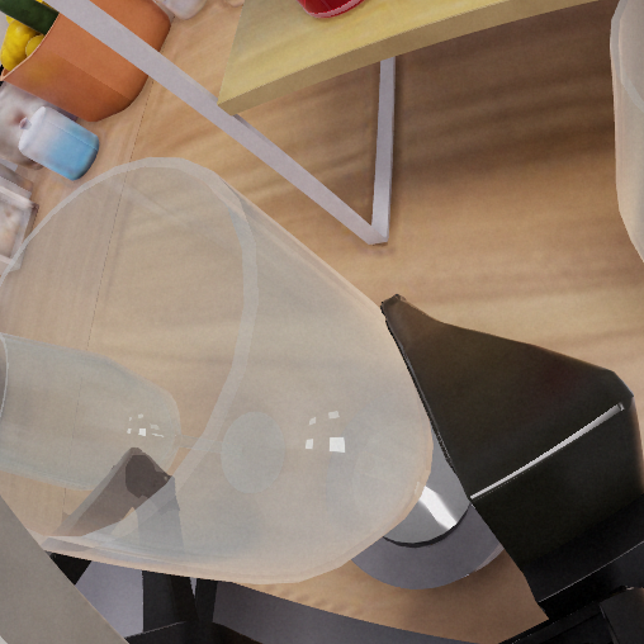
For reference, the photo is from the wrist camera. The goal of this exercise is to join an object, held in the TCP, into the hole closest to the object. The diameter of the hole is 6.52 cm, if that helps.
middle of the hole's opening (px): (413, 486)
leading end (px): (412, 480)
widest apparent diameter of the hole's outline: 123 px
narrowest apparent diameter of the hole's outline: 113 px
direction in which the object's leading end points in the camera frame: [0.45, 0.43, 0.78]
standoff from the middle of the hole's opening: 0.0276 m
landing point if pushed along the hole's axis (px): (433, 481)

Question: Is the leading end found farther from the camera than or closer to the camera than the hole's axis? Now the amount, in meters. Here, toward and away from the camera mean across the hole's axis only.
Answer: closer, 0.0110 m

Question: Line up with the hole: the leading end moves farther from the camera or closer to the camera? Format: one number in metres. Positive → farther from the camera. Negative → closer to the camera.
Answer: 0.0110

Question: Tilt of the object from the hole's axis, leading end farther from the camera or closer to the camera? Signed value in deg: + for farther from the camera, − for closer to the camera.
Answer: 9.4

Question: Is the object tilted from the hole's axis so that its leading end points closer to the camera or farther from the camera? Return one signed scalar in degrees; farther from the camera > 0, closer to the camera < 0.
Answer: 9.4

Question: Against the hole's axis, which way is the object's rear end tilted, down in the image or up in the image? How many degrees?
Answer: up, 4.3°

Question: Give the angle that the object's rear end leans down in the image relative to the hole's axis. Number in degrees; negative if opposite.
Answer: -4.3
